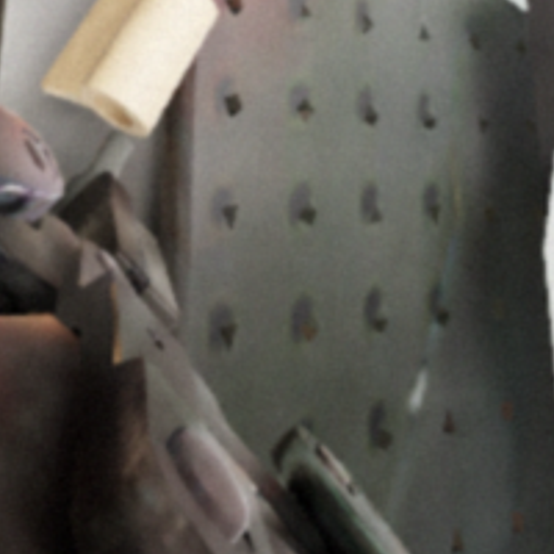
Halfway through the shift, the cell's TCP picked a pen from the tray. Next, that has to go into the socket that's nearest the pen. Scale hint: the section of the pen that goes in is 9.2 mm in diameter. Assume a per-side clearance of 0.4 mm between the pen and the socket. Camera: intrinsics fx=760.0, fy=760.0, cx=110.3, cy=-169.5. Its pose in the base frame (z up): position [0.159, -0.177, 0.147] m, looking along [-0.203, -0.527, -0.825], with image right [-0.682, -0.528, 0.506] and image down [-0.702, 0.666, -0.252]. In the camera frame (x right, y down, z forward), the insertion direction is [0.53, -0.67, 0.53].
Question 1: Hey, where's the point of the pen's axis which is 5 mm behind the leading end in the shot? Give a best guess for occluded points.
(109, 159)
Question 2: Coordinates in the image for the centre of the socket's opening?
(113, 111)
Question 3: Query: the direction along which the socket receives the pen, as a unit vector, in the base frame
[0.00, -1.00, 0.00]
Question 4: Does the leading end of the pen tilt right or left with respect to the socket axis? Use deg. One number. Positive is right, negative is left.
-1
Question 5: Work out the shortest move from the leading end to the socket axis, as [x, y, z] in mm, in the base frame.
[4.6, 0.0, -0.6]
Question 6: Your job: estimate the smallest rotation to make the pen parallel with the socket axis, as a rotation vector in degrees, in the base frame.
[-5, 0, 2]
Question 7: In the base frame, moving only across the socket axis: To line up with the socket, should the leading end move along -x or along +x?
+x
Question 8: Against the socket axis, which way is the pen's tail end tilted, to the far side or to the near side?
near side
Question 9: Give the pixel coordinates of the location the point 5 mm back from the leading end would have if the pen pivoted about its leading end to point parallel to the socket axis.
(108, 159)
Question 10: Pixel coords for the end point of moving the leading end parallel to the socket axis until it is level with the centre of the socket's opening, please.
(129, 125)
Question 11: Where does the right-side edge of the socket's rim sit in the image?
(132, 125)
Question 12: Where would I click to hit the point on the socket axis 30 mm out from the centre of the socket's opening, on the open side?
(32, 243)
